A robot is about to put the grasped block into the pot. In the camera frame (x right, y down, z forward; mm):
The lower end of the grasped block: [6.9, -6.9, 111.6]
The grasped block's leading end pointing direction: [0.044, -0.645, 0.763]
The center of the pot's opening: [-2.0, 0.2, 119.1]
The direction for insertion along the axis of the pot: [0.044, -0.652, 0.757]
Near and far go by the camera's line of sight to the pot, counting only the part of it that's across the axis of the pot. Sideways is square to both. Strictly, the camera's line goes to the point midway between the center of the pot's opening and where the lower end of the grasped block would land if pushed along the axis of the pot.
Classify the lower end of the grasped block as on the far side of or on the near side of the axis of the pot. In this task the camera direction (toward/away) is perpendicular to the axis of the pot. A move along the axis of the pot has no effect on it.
Near side

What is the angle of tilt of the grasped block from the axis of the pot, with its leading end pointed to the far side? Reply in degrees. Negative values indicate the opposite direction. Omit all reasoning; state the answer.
+1

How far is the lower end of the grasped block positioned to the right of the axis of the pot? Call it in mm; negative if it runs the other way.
+9
